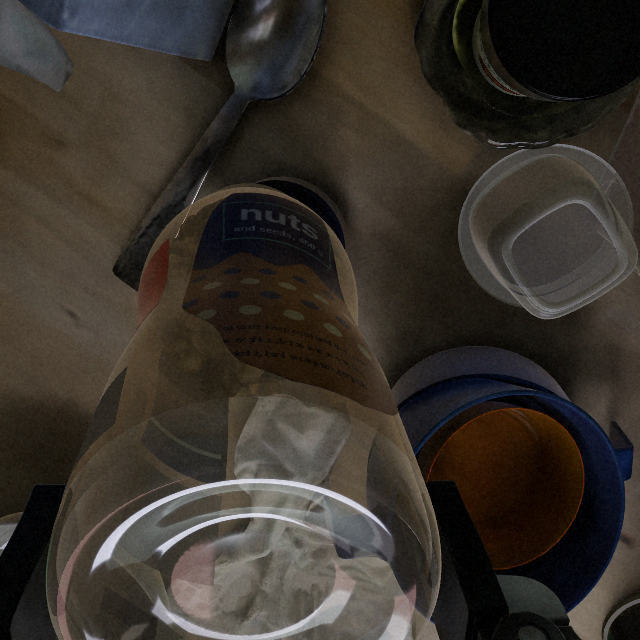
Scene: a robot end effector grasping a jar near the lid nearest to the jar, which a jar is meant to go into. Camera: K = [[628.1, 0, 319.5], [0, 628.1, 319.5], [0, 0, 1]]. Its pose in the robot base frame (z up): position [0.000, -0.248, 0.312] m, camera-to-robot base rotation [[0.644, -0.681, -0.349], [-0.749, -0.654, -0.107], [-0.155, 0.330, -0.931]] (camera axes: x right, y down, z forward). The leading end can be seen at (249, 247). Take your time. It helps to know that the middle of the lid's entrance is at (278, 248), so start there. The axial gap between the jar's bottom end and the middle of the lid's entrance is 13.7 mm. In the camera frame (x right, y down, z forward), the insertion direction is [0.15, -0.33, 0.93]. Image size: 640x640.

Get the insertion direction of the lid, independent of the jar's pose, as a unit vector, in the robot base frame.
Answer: [0.00, 0.00, -1.00]
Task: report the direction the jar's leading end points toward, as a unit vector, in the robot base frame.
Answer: [-0.07, 0.27, -0.96]
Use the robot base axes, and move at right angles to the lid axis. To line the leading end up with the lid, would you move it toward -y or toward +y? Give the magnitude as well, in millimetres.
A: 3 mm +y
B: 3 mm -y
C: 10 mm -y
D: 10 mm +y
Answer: C
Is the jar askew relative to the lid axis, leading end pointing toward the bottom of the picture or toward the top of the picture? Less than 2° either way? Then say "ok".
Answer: up
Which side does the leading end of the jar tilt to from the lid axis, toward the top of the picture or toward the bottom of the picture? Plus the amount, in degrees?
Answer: 7° up
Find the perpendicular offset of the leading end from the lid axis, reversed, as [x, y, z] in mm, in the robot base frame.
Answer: [4.3, -10.3, 0.0]
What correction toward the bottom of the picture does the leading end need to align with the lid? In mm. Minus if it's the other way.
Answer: 3
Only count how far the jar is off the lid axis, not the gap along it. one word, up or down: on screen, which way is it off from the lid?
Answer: up
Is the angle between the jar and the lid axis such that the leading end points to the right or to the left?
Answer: left
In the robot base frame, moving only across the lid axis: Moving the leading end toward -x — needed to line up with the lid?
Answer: no
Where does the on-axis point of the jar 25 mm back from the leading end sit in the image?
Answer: (249, 266)
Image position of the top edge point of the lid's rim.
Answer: (276, 183)
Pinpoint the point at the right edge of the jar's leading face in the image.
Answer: (314, 243)
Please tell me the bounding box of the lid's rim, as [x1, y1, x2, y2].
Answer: [216, 184, 341, 308]
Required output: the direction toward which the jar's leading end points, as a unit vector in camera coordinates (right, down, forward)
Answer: [-0.10, -0.44, 0.89]
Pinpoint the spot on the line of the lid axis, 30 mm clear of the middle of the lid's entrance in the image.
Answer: (263, 263)
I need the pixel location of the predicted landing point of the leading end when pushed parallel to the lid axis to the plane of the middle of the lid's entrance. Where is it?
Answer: (257, 240)
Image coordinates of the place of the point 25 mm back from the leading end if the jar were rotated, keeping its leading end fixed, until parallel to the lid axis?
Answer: (234, 259)
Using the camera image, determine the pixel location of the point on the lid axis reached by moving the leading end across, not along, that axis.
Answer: (272, 255)
